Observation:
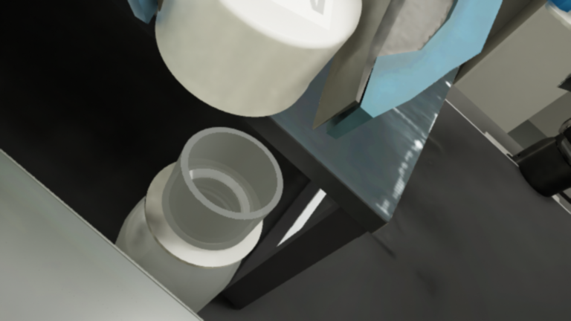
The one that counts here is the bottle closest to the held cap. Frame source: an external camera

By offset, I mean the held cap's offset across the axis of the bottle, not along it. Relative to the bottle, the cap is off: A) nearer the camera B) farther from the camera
B
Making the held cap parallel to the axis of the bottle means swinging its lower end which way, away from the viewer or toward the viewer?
toward
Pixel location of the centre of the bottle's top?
(235, 170)
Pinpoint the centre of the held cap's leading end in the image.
(238, 45)
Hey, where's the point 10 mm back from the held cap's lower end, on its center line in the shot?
(252, 19)
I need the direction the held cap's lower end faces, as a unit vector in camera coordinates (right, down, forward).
[-0.44, 0.37, 0.82]
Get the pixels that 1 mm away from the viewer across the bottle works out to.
2.4
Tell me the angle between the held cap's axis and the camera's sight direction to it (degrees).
44
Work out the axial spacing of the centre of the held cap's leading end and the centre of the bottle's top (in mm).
36.3
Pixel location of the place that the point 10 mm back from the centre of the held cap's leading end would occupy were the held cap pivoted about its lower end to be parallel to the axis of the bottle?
(254, 14)
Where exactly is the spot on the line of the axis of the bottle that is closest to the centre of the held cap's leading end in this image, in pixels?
(288, 94)
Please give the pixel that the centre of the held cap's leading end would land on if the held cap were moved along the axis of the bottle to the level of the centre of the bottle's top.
(196, 130)
